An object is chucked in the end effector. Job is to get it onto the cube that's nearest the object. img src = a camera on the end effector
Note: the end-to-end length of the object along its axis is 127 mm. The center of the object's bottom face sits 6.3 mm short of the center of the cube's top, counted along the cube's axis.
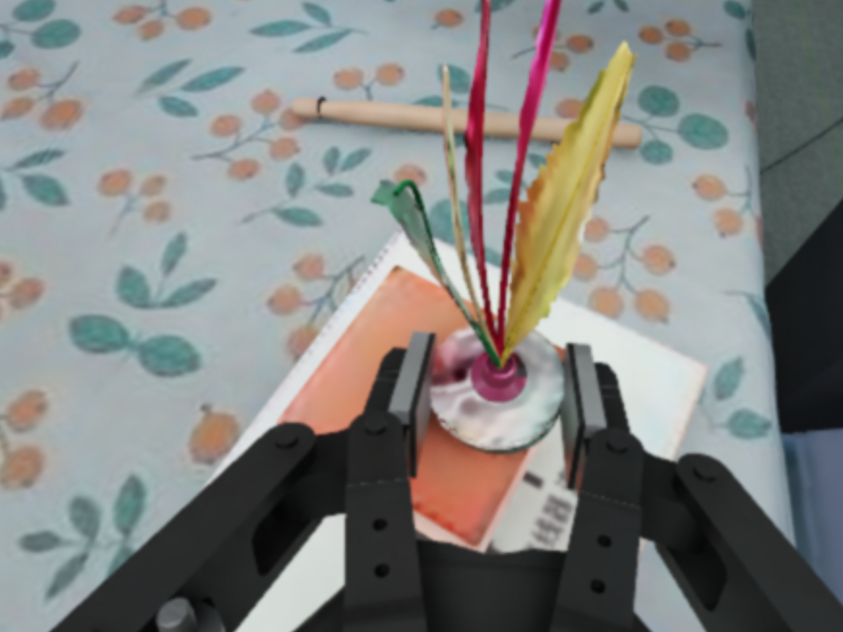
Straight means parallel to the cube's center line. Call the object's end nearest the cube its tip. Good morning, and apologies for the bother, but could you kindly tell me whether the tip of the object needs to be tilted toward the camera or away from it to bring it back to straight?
Away
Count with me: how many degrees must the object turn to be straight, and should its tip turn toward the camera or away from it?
4 degrees, away from the camera.
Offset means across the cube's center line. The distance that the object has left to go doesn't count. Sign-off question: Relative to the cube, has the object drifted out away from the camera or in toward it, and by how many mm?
In toward the camera, 5.4 mm
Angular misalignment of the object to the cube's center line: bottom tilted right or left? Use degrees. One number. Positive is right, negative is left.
-1
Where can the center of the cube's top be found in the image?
[431, 387]
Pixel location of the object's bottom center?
[499, 392]
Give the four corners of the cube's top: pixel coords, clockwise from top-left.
[395, 261], [578, 354], [477, 548], [272, 423]
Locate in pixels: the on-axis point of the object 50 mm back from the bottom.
[508, 306]
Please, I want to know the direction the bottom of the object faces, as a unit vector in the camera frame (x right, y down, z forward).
[-0.03, 0.56, 0.83]
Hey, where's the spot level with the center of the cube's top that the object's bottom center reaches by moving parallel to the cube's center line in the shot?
[498, 399]
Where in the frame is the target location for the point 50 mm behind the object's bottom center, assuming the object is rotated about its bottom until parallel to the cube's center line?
[506, 320]
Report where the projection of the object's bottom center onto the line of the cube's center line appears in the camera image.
[429, 380]
